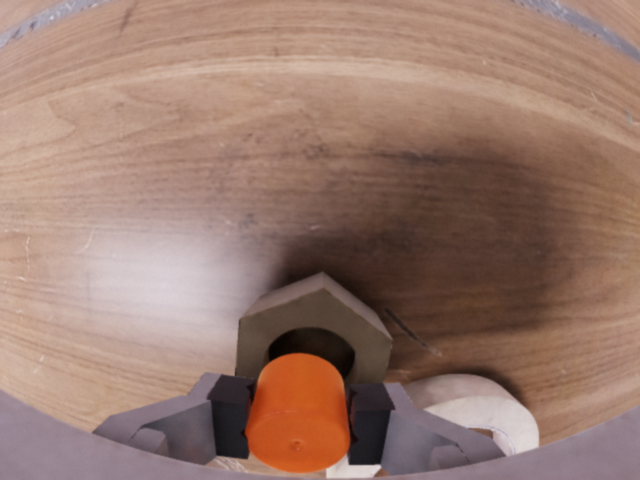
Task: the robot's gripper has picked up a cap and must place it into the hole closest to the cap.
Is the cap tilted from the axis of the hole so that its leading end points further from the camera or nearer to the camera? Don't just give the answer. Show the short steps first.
If it were straight, the cap would be seen about 30° from end-on
It's seen about 38° from end-on
Its tail end leans 38 - 30 = 8° further from the camera, so its leading end points nearer to the camera
=> nearer
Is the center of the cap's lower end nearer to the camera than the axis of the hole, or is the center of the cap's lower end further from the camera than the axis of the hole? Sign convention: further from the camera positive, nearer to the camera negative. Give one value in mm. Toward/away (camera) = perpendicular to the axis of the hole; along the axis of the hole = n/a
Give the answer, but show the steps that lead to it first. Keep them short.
Leading end at [300, 388], hole at [310, 372]
Gap along the axis ≈ 7.7 mm
Pushed straight in, it lands at [302, 377]
Its miss has a component of 5.8 px further from the camera
Scale that way ≈ 2.62 px/mm
Offset = 5.8 / 2.62 = 2.2 mm
=> 2.2
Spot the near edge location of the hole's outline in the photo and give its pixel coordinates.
[315, 327]
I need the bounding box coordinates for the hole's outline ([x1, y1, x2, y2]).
[262, 327, 359, 412]
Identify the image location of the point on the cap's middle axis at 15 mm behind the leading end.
[298, 421]
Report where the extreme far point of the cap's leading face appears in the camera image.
[297, 418]
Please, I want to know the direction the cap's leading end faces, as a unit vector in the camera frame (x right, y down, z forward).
[-0.01, -0.19, 0.98]
